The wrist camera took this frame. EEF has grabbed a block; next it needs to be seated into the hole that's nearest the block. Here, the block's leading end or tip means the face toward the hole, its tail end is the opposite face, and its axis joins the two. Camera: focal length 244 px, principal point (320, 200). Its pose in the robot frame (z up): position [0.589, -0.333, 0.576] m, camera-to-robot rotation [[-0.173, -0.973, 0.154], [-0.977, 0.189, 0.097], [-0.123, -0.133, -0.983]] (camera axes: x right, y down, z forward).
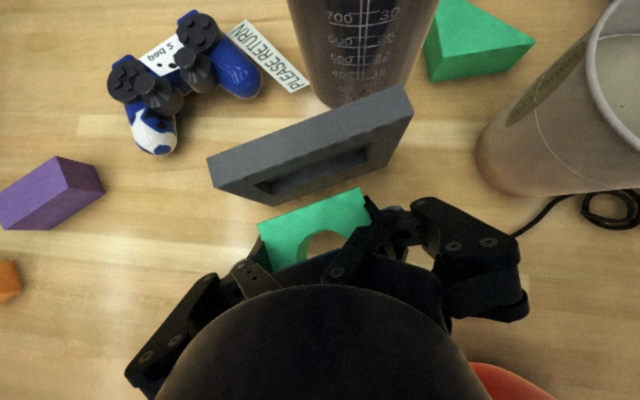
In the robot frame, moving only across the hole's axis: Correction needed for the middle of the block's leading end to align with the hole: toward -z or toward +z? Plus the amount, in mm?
Can't tell exactly from this view: probably between 6.0 mm +z and 17.0 mm +z. I'd look again from closer, or from another side.
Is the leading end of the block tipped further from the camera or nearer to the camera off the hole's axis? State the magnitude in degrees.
1° nearer
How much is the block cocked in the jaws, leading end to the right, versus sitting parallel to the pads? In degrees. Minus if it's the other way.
0
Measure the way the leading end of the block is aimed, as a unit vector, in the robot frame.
[0.99, 0.16, 0.01]
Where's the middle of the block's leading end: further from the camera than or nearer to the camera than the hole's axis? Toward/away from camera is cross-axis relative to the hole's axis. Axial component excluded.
further
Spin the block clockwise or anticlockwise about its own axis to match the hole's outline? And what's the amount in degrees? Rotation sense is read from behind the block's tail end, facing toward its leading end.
1° clockwise
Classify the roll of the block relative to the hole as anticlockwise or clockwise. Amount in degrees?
1° anticlockwise
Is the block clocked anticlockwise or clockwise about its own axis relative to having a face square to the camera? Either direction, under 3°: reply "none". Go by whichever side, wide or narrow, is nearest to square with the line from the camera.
anticlockwise
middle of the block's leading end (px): (311, 207)
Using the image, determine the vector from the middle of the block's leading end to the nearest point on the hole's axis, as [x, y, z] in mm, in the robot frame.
[1.9, -12.4, 14.2]
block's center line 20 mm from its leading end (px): (320, 233)
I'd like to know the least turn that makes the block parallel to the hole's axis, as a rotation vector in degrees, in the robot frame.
[0, 1, 0]
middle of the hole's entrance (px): (315, 171)
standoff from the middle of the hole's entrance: 20.3 mm
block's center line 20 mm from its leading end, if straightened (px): (320, 233)
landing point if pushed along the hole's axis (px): (302, 182)
